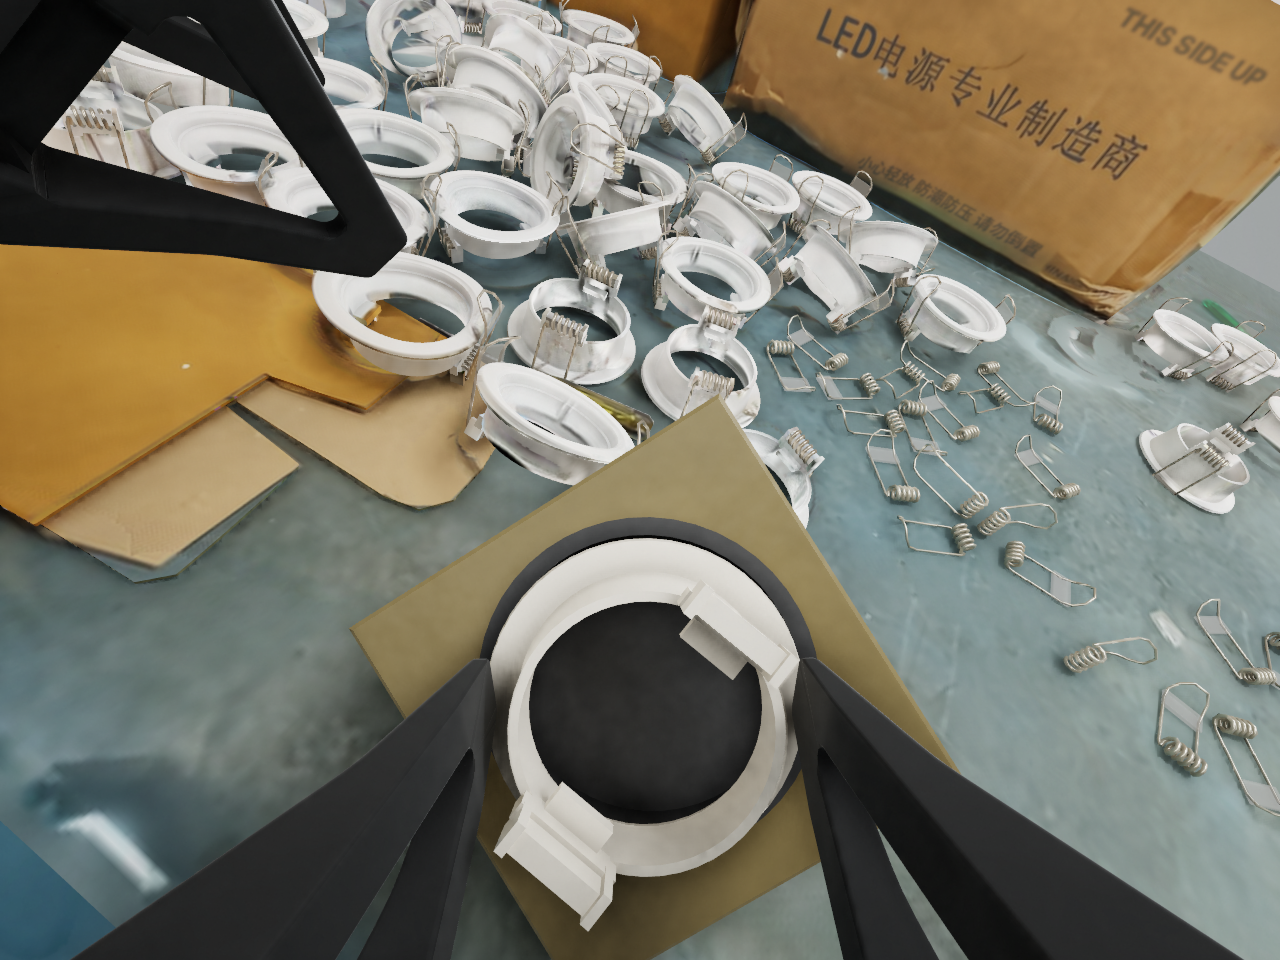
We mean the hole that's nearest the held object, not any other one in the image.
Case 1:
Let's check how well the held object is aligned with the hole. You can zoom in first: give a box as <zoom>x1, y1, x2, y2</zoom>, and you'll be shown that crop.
<zoom>470, 400, 1020, 950</zoom>
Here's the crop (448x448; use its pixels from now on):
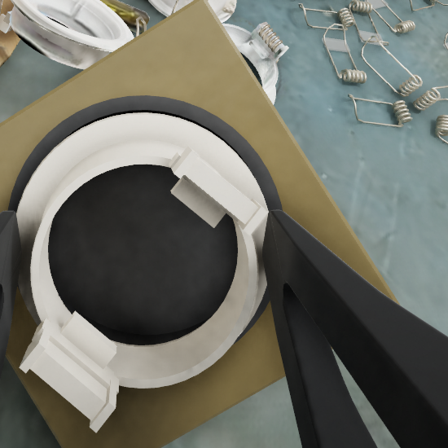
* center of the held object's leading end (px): x=142, y=242
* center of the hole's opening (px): x=143, y=235
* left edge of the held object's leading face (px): x=14, y=225
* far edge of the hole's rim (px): x=128, y=357
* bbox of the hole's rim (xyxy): [20, 110, 269, 359]
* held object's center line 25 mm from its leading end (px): x=144, y=284
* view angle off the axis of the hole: 21 deg
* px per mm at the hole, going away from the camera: 4.0
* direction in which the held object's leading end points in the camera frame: [-0.01, 0.06, 1.00]
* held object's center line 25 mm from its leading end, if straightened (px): x=136, y=294
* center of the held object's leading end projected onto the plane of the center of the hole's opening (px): x=143, y=234
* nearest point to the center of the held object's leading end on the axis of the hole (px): x=142, y=242
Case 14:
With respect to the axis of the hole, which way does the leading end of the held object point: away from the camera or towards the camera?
away
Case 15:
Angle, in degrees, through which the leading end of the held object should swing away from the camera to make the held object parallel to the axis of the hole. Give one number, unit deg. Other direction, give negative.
-5
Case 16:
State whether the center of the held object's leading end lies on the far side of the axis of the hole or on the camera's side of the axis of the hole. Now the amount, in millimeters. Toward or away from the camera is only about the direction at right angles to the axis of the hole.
camera's side, 0.1 mm
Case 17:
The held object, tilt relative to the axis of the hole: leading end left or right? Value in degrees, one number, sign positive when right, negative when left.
-3
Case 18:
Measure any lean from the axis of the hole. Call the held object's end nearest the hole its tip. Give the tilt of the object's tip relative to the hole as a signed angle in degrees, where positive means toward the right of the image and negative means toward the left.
-3°
